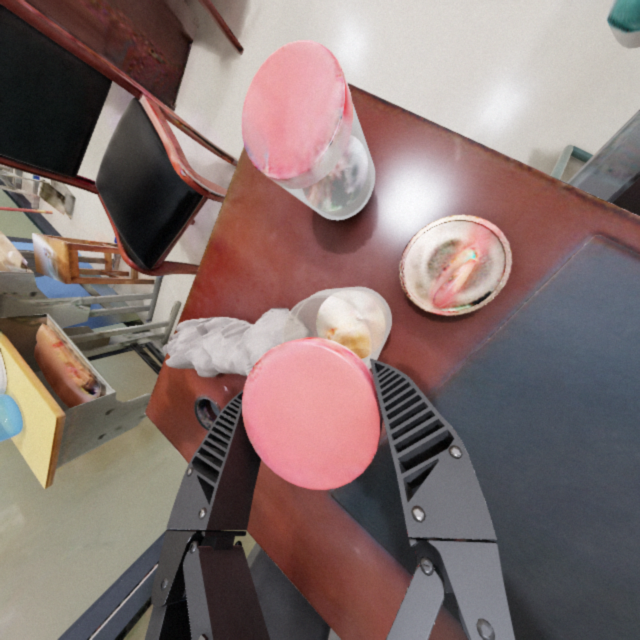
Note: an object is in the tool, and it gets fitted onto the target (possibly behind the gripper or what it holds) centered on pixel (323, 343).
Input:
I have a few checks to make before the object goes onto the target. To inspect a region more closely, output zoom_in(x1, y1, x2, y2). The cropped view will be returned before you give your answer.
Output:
zoom_in(220, 260, 490, 530)
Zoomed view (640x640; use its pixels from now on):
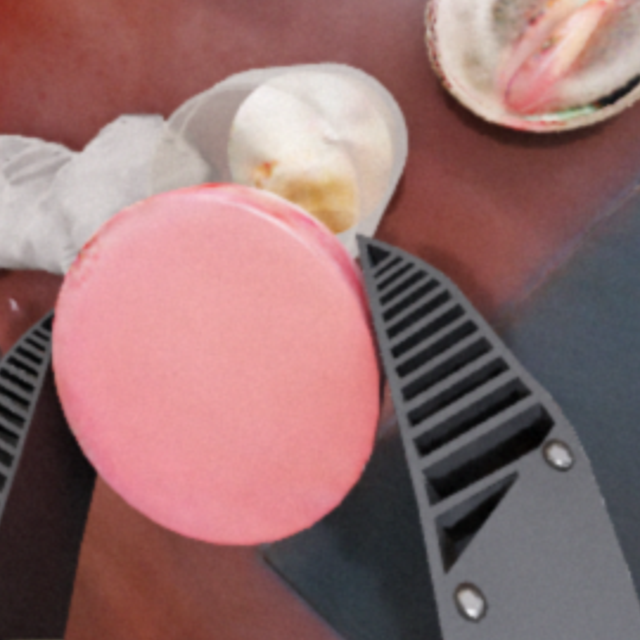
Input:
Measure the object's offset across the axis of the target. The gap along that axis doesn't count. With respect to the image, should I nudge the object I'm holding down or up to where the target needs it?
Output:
up
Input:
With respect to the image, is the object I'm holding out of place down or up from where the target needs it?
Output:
down
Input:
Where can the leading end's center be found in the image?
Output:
[224, 339]
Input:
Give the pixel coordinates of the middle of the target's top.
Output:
[244, 197]
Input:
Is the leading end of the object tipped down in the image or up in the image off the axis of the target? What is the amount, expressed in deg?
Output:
7.9 degrees down
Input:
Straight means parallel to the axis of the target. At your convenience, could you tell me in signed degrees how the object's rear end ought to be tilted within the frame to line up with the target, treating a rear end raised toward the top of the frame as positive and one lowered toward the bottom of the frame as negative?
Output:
-7.9°
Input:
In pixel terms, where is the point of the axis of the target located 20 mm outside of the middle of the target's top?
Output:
[215, 218]
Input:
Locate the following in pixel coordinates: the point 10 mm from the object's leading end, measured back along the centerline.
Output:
[208, 357]
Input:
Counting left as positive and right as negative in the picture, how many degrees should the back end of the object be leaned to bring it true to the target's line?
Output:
3.6°
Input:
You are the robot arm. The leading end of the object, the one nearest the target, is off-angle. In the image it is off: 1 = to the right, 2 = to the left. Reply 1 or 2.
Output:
2
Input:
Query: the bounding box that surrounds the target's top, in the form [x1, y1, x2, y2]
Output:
[147, 84, 358, 305]
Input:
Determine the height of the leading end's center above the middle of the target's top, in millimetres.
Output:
31.6
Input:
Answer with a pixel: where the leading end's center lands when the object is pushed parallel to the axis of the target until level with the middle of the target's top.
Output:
[268, 284]
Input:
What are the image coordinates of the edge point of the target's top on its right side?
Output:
[361, 210]
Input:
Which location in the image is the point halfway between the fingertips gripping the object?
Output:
[223, 254]
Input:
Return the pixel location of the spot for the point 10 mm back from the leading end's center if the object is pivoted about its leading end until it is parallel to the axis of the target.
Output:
[205, 362]
